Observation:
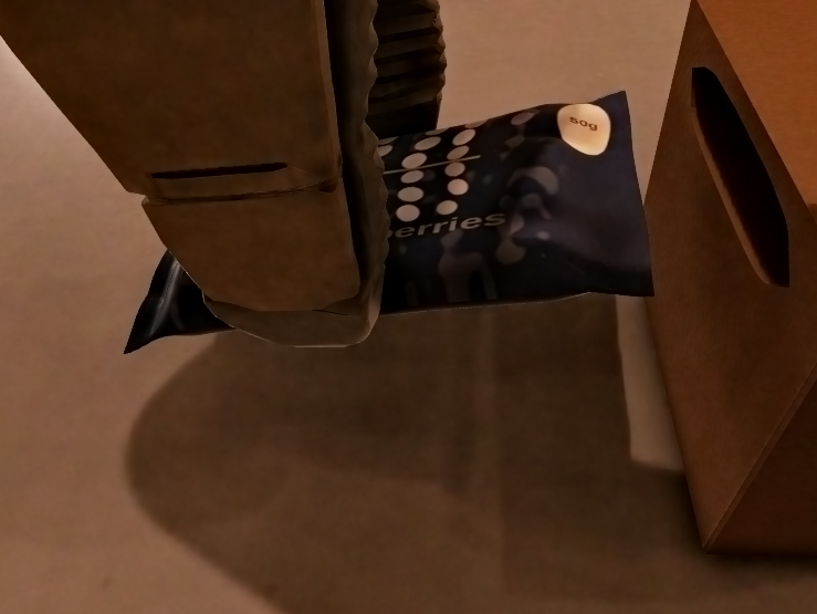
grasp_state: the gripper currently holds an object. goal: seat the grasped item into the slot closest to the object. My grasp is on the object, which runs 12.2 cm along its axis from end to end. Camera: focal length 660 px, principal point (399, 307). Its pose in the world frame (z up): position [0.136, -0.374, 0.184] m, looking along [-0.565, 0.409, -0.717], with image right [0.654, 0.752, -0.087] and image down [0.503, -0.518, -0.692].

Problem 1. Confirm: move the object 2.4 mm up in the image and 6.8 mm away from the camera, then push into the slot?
No. That move goes the wrong way. Swing the object's back end 7° up in the image and 11° towards the camera, pivoting on its leading end. Shift the object 2.4 mm up in the image and 6.8 mm towards the camera. Then push it straight in.

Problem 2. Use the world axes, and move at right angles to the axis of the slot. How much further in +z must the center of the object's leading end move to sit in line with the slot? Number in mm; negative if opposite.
5.9

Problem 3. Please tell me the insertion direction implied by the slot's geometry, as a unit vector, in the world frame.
[0.71, 0.70, 0.00]

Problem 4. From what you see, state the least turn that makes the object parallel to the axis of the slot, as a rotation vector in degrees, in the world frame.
[-9, 9, 5]

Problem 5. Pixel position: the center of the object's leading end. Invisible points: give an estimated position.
(640, 175)

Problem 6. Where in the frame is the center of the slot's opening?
(731, 160)

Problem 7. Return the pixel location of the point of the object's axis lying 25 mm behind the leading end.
(517, 193)

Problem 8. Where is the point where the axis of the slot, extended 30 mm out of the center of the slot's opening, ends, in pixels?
(569, 165)

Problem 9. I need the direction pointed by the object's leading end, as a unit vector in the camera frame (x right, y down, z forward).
[0.94, -0.09, -0.33]

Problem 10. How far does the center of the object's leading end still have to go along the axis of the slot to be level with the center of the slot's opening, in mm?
15.0 mm

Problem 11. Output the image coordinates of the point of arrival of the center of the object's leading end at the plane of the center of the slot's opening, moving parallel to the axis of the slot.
(717, 173)
